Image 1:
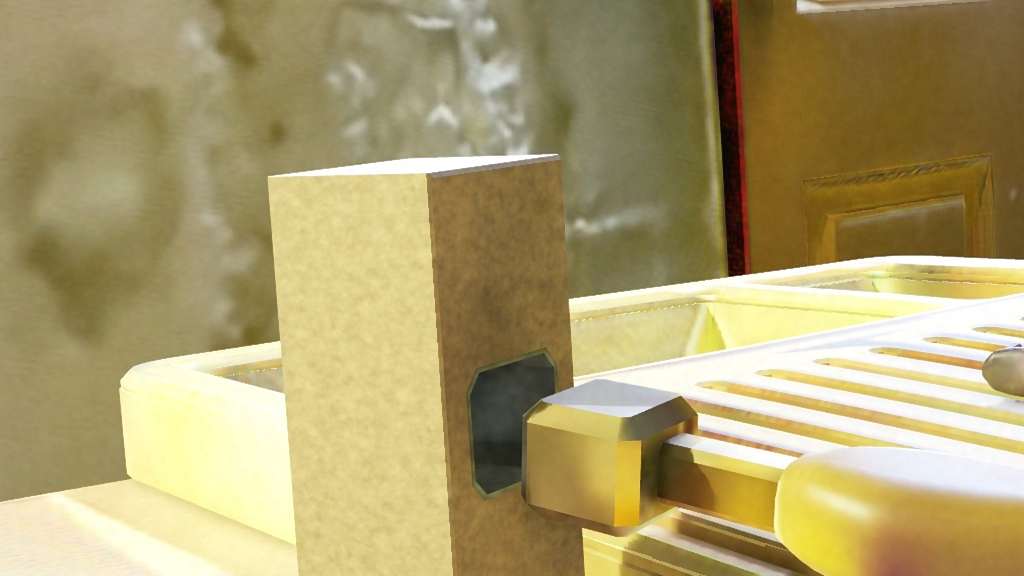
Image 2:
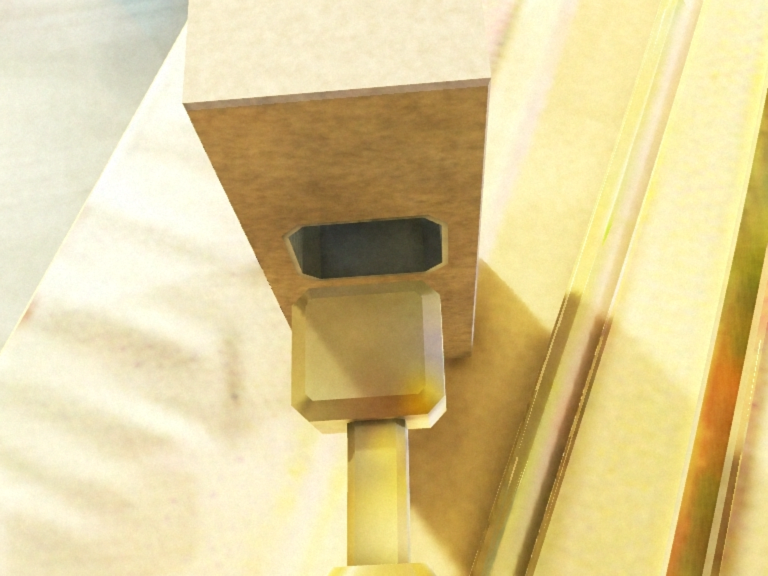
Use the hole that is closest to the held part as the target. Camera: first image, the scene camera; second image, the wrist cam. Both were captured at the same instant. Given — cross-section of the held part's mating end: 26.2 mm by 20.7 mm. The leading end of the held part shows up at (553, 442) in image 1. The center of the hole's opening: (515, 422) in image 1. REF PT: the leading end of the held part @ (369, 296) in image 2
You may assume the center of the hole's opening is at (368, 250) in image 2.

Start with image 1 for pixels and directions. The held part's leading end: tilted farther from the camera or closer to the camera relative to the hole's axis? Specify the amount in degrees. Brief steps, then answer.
If it were straight, the held part would be seen about 58° from end-on
It's seen about 59° from end-on
Its rear end leans 59 - 58 = 1° farther from the camera, so its leading end points closer to the camera
So: closer, 1°

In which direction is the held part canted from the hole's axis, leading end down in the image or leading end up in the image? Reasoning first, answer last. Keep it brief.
Leading end at (553, 442)
50 mm back along its center line: (817, 495)
If it were straight, that would be at (818, 462)
The difference has a component of 33.1 px down in the image
At about 6.3 px/mm, that's 33.1 / 6.3 = 5.3 mm
Its rear end leans asin(5.3 / 50) = 6° that way, so its leading end points up in the image
So: up

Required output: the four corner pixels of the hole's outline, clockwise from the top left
(468, 375), (552, 350), (559, 465), (476, 499)

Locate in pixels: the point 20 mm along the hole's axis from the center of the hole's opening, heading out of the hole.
(613, 429)

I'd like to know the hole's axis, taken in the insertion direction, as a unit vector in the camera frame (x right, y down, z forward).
[-0.83, -0.02, 0.55]

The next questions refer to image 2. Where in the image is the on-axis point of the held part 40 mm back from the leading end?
(379, 523)

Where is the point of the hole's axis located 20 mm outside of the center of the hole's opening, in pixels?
(372, 353)

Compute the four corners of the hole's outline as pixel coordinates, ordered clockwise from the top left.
(284, 227), (441, 216), (442, 270), (304, 280)

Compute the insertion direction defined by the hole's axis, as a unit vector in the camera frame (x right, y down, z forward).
[-0.05, -0.91, 0.41]

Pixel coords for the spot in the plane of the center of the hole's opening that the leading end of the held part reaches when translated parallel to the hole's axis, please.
(367, 258)

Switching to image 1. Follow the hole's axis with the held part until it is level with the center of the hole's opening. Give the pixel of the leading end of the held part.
(515, 439)
